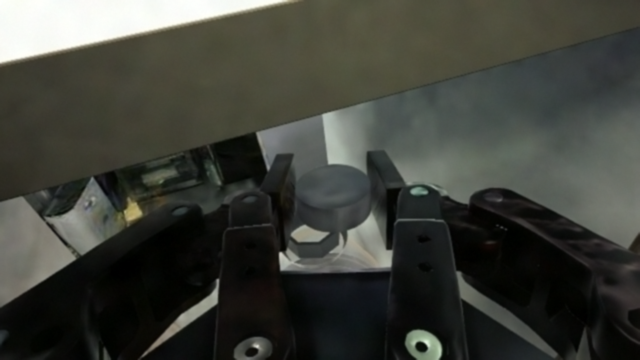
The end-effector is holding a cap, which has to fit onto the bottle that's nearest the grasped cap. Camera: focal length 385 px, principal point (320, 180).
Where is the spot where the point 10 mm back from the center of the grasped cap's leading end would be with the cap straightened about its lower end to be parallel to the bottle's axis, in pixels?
(332, 188)
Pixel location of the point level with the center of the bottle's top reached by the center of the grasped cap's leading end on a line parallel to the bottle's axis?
(335, 214)
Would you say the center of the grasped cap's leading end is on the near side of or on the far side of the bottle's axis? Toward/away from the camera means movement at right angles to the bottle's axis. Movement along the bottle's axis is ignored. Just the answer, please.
Far side
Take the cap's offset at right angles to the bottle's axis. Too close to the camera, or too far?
Too far.
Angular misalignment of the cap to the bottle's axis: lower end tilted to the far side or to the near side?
Near side
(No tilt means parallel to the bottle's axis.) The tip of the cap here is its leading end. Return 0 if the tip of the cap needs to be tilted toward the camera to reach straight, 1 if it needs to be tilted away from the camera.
1
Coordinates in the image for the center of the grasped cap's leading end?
(334, 207)
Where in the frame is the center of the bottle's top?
(310, 223)
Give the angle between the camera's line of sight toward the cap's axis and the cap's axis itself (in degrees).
51
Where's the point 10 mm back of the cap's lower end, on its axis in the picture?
(332, 186)
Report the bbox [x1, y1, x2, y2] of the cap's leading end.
[298, 186, 371, 233]
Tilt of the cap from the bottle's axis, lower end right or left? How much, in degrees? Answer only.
2° left
